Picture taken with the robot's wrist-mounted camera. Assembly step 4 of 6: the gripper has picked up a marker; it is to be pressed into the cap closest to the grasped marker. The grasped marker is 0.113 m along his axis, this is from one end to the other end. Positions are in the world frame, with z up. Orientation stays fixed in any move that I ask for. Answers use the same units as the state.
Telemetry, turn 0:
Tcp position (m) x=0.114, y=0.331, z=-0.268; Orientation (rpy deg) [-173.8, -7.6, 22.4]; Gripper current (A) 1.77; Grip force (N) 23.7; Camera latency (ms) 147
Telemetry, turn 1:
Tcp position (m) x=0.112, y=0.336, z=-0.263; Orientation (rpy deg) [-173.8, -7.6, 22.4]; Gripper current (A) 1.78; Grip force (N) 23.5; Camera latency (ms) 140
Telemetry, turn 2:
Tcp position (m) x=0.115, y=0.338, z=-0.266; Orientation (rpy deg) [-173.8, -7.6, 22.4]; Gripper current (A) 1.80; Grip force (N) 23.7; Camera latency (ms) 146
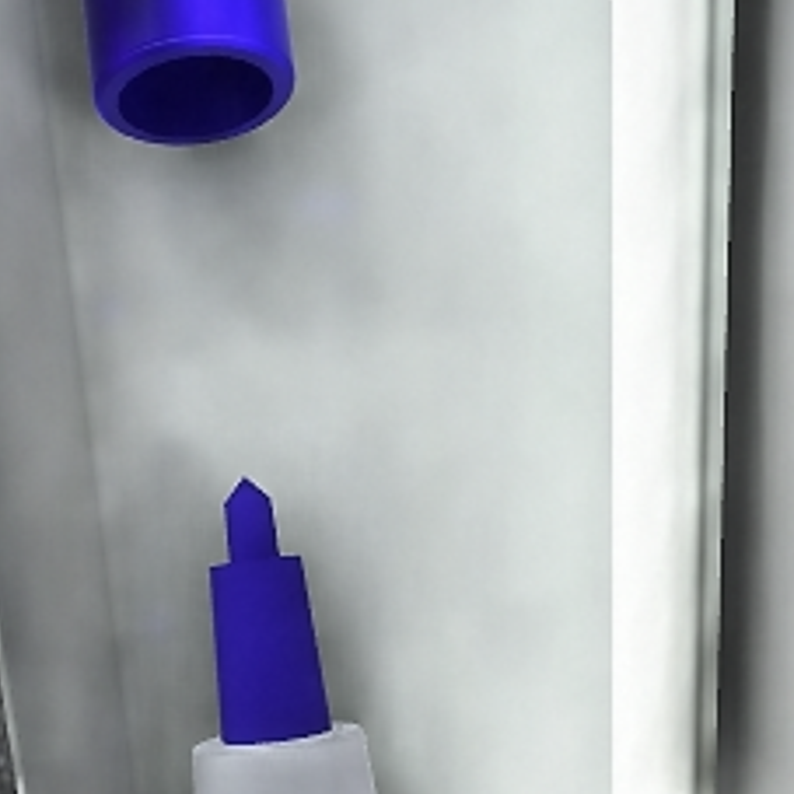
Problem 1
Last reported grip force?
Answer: 23.7 N
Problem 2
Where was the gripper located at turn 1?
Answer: x=0.112, y=0.336, z=-0.263
